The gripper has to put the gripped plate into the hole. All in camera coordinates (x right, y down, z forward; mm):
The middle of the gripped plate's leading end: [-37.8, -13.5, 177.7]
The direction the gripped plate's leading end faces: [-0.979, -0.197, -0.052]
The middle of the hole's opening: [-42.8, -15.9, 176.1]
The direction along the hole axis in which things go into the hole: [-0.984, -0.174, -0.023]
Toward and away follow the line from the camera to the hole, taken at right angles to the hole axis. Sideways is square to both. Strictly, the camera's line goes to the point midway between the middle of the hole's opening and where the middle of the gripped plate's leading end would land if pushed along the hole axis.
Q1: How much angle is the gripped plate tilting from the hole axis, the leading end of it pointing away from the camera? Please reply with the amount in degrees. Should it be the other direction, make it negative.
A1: -2
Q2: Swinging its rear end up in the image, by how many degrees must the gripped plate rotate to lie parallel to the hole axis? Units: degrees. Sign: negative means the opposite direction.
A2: 1
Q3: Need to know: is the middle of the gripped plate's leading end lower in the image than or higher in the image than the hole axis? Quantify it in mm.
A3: Lower, 1.5 mm
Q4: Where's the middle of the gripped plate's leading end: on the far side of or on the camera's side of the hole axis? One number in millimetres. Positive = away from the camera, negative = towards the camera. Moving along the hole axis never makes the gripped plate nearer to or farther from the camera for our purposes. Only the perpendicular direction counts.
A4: 1.4
